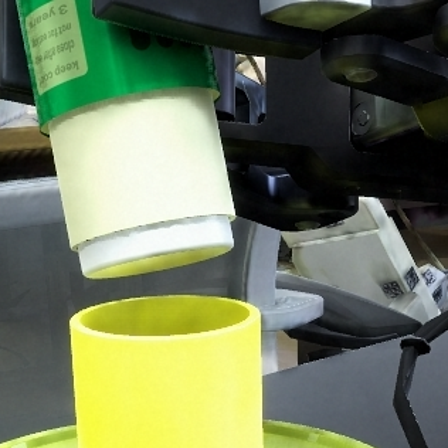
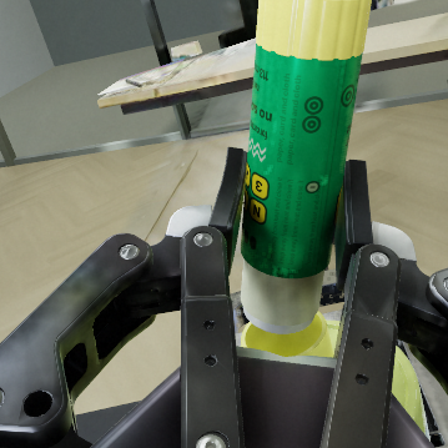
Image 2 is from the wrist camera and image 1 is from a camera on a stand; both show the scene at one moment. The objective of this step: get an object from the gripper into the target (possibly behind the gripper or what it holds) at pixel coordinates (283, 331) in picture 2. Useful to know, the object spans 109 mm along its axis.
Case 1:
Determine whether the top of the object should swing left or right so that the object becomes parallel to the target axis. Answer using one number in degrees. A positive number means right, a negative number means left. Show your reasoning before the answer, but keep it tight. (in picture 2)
Leading end at (278, 310)
50 mm back along its center line: (293, 183)
If it were straight, that would be at (242, 183)
The difference has a component of 48.4 px right
At about 3.19 px/mm, that's 48.4 / 3.19 = 15.2 mm
Its top leans asin(15.2 / 50) = 18° that way, so its leading end points left
=> -18
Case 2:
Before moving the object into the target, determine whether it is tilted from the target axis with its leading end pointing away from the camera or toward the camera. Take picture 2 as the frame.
away
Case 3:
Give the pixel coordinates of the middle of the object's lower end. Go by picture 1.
(158, 263)
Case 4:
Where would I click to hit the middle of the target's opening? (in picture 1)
(164, 315)
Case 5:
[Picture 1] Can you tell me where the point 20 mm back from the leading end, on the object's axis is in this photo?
(135, 143)
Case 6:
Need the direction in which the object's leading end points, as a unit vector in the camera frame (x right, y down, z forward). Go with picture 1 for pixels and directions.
[0.18, 0.98, -0.06]
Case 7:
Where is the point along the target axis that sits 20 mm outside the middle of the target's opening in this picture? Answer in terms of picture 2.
(269, 284)
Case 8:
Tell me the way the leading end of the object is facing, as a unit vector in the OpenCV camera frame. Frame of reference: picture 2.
[-0.06, 0.90, 0.43]
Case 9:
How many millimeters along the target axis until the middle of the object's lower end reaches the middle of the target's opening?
8.7 mm
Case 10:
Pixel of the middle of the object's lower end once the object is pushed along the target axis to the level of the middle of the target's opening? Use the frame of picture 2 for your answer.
(284, 330)
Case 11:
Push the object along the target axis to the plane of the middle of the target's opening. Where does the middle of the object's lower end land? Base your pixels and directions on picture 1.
(160, 315)
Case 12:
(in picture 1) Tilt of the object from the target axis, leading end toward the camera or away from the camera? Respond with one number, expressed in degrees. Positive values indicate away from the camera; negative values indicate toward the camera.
-17
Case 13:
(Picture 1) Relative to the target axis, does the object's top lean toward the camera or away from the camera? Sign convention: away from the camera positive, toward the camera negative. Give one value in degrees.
17
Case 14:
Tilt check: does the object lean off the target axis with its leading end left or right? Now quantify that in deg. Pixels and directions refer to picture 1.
8 degrees right
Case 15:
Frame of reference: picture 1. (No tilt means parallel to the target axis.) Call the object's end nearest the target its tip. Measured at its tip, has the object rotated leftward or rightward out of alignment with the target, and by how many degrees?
Rightward, 8°
